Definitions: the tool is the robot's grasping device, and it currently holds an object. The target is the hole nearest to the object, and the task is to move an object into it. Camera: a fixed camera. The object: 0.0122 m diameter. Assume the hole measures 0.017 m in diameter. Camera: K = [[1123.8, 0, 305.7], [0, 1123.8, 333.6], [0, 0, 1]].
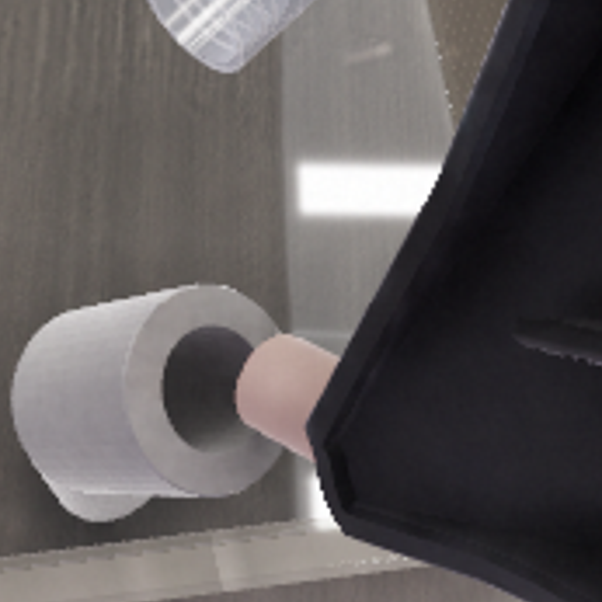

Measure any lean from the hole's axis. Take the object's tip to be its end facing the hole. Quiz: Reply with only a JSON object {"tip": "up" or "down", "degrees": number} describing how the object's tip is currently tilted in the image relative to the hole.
{"tip": "up", "degrees": 25}

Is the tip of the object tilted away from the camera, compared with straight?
No

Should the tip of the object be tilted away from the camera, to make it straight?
Yes
